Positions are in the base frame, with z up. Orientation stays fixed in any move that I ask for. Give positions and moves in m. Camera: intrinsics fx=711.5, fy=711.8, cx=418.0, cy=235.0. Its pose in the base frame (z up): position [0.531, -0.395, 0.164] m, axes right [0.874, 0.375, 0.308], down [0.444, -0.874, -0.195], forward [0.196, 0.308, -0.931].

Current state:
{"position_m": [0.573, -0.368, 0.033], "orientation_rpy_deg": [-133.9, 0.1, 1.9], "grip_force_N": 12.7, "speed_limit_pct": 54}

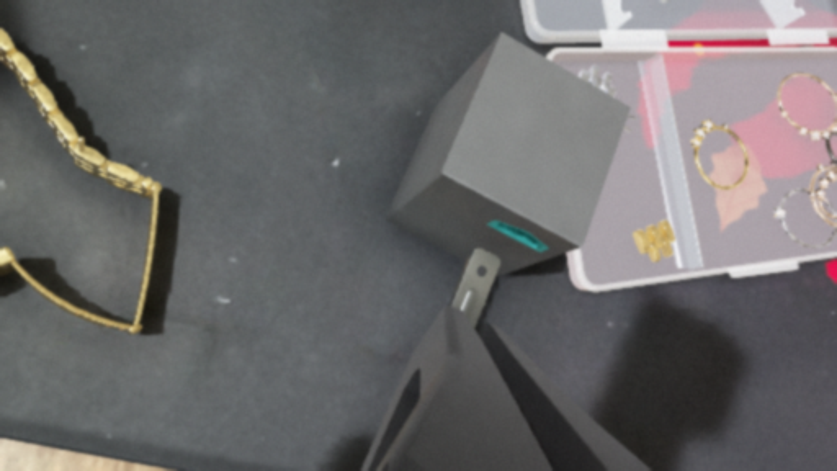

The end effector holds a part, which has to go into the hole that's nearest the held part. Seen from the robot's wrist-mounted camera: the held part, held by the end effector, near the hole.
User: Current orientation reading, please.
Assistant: [-133.9, 0.1, 1.9]
